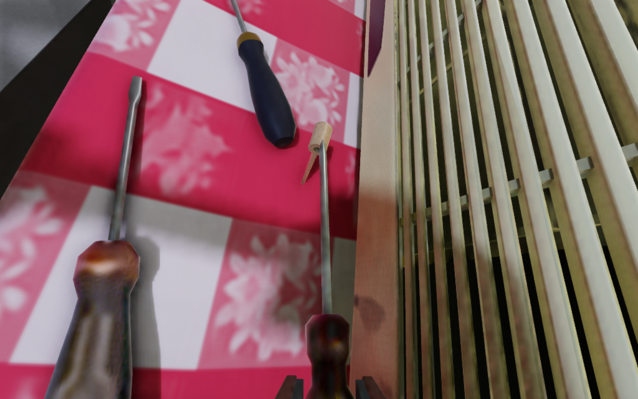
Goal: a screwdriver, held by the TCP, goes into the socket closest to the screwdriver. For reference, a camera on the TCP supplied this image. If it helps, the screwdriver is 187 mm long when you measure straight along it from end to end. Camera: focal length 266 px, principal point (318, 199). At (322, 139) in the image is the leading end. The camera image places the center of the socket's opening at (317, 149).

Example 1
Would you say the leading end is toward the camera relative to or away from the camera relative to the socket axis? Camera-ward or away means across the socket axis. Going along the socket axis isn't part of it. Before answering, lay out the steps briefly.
Leading end at (322, 139), socket at (317, 149)
Gap along the axis ≈ 0.2 mm
Pushed straight in, it lands at (322, 139)
Its miss has a component of 11.4 px toward the camera
Scale that way ≈ 0.9 px/mm
Offset = 11.4 / 0.9 = 12.7 mm
So: toward

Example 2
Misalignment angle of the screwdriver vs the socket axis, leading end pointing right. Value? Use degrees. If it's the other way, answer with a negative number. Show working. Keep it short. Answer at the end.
Leading end at (322, 139)
50 mm back along its center line: (324, 211)
If it were straight, that would be at (302, 209)
The difference has a component of 21.9 px right
At about 1.77 px/mm, that's 21.9 / 1.77 = 12.4 mm
Its back end leans asin(12.4 / 50) = 14° that way, so its leading end points left
So: -14

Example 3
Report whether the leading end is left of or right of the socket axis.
right

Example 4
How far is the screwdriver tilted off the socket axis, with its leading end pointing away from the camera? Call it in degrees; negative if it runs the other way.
3
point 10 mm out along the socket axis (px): (313, 161)
